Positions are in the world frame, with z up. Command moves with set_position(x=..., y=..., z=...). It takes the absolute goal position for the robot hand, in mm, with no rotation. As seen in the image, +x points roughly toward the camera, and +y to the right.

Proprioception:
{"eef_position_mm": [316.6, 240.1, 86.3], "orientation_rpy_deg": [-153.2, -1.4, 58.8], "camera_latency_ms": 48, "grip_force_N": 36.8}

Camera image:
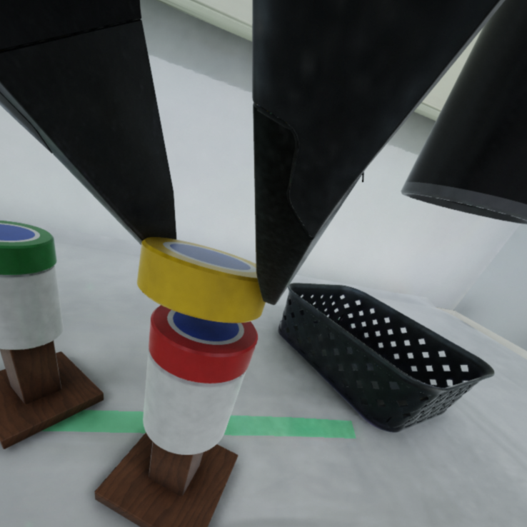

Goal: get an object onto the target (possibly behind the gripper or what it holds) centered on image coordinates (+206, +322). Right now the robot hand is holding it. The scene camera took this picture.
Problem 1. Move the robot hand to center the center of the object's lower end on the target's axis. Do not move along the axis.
set_position(x=309.8, y=243.8, z=86.3)
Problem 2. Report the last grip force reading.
36.8 N
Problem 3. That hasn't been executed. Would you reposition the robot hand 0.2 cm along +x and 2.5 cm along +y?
set_position(x=318.6, y=265.1, z=86.3)
